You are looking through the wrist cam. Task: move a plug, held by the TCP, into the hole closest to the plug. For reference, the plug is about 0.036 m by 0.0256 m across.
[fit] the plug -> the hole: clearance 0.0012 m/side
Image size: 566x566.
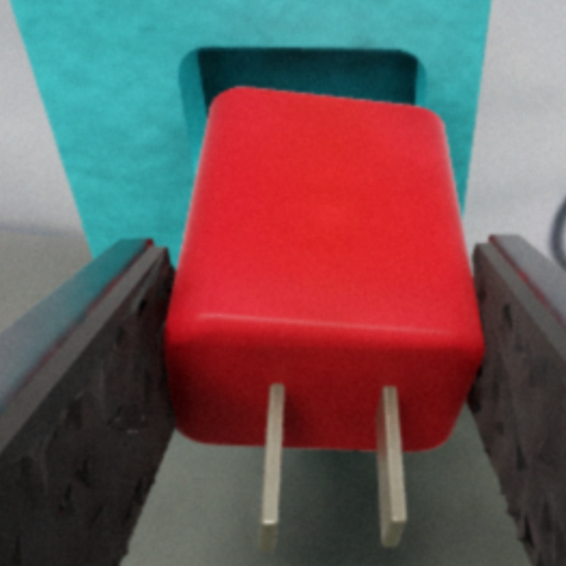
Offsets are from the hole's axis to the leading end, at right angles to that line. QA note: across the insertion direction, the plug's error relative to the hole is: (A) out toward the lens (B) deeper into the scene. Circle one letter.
B

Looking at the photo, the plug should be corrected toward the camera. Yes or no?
Yes

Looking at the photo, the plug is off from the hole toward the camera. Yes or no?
No

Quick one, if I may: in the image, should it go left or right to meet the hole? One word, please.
left

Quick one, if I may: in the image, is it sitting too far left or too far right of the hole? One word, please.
right

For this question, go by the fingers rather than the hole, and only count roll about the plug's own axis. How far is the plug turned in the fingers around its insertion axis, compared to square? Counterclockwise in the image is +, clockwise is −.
-7°

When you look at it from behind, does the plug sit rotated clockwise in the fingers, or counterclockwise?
clockwise

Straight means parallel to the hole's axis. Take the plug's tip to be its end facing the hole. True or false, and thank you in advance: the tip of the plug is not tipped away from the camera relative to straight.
True

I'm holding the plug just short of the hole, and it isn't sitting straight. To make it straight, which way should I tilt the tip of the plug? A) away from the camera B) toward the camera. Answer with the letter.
A

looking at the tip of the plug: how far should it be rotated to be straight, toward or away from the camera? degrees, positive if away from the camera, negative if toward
+4°

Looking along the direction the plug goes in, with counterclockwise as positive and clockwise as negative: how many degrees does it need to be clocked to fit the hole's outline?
7°

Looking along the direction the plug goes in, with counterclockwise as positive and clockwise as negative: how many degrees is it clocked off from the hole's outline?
-7°
